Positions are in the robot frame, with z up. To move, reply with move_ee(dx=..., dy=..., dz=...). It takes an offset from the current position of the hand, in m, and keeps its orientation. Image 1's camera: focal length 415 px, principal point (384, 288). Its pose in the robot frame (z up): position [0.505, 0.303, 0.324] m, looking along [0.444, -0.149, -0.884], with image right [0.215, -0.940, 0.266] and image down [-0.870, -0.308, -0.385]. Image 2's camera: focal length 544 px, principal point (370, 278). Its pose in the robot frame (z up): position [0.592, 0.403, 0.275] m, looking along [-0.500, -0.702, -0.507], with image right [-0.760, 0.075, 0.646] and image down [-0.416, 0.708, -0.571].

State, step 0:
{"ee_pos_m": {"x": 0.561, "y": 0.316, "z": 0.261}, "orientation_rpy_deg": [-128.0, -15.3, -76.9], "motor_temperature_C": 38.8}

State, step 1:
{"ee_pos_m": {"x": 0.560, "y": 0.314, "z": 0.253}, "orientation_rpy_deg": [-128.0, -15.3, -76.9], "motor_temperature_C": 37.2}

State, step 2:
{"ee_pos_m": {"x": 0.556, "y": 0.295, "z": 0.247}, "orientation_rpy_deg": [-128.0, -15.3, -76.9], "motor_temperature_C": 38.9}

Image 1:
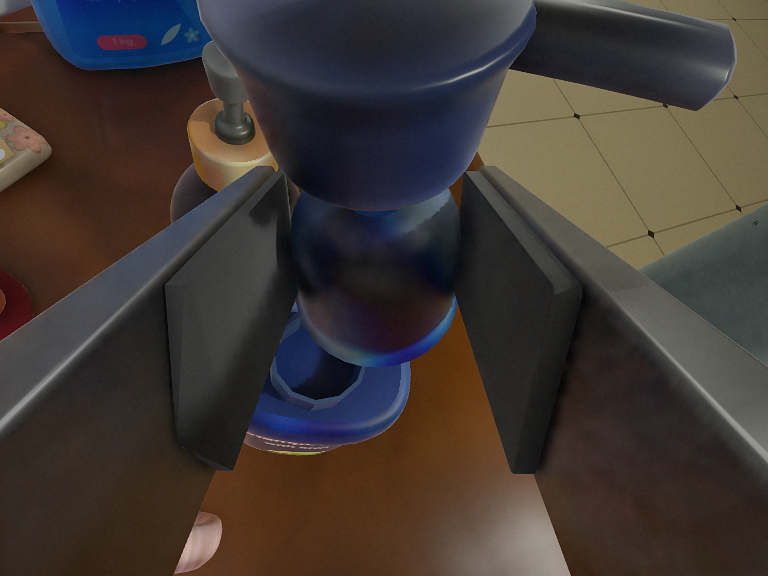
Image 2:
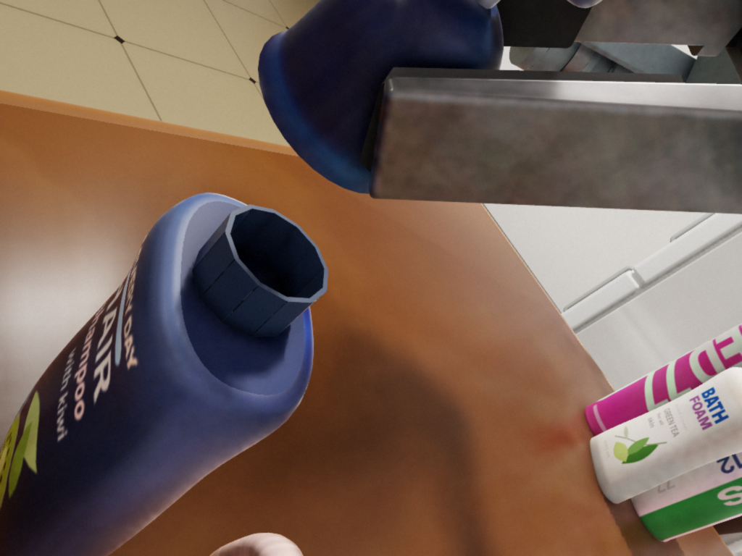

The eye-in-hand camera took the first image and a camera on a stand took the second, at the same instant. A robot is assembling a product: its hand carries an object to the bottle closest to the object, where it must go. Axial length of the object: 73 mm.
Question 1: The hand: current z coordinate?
0.247
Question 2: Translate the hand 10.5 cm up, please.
move_ee(dx=0.000, dy=0.000, dz=0.105)
